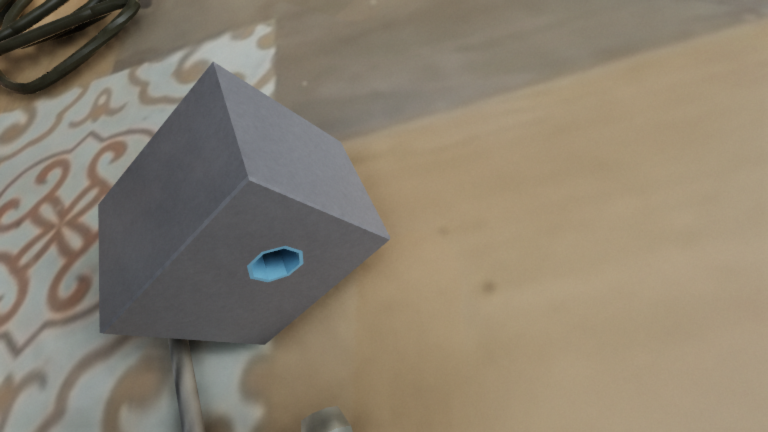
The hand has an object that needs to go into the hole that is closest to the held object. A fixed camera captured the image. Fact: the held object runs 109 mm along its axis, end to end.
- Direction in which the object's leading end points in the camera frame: [-0.38, -0.76, 0.53]
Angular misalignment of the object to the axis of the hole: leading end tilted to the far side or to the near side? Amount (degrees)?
Near side, 3°
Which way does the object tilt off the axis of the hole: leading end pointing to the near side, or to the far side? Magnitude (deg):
Near side, 3°
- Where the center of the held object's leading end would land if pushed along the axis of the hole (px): [281, 287]
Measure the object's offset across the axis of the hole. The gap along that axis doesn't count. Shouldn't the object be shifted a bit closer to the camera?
Yes
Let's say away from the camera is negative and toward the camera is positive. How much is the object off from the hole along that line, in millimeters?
-9.8 mm
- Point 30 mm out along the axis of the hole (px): [316, 395]
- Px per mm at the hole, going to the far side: 2.5
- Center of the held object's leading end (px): [319, 414]
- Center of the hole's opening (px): [276, 264]
